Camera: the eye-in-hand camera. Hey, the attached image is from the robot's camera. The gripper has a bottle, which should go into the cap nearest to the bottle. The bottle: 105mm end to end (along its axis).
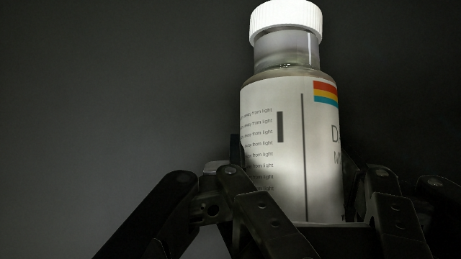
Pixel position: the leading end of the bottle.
x=285, y=45

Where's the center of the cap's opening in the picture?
x=284, y=41

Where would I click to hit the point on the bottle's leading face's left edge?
x=253, y=47

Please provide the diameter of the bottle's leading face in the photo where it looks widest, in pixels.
65 px

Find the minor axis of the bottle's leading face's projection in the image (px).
28 px

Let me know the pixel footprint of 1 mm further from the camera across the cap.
0.8

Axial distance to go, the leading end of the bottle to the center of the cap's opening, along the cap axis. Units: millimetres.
3.4 mm

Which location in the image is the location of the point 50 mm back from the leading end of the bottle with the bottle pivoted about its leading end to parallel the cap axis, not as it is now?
x=282, y=135

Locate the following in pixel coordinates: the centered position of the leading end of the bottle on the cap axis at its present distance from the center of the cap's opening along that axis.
x=284, y=47

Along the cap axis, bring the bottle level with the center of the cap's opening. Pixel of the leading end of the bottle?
x=285, y=39

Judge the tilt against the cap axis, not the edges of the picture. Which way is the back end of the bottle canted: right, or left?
It's canted right.

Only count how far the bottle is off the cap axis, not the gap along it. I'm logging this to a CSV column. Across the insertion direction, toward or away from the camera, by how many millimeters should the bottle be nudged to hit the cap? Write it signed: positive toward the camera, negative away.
-1.9

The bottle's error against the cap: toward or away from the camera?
Toward

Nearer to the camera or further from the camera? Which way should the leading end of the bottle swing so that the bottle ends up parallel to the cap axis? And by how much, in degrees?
nearer, 1°
